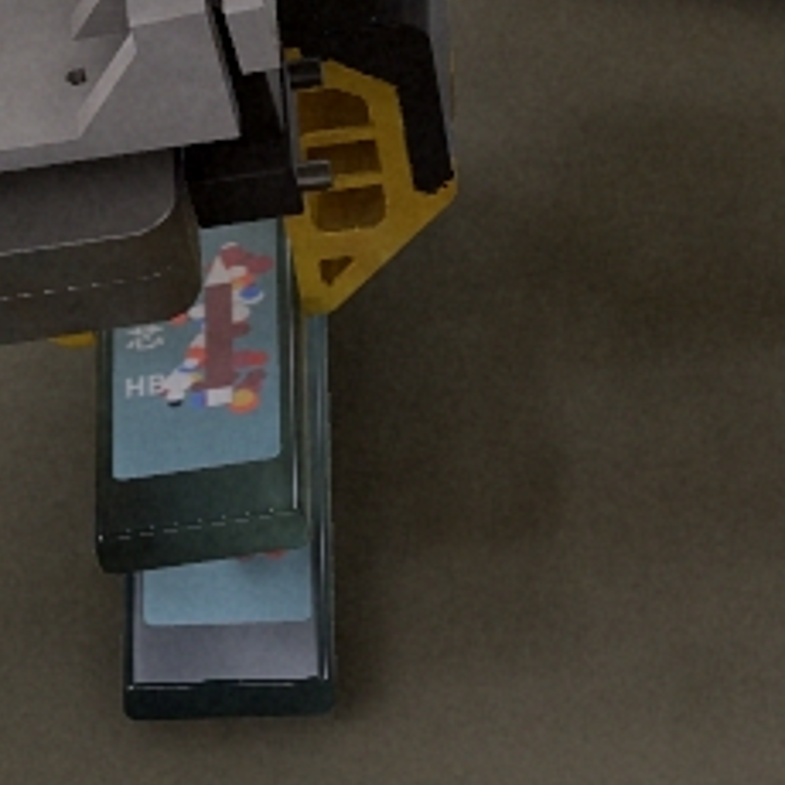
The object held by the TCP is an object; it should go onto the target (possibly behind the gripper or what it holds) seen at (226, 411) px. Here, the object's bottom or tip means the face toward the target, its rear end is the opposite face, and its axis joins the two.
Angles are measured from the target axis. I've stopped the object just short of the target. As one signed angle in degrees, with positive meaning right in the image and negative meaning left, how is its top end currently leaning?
-8°
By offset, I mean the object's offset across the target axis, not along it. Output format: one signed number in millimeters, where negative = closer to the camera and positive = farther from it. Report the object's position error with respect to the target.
3.1
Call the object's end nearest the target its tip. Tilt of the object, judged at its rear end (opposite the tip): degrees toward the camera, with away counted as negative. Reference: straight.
-5°
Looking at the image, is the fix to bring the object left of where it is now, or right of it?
The fix is to bring it right.
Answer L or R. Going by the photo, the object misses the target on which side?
L
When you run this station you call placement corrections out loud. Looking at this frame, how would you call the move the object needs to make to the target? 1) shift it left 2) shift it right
2
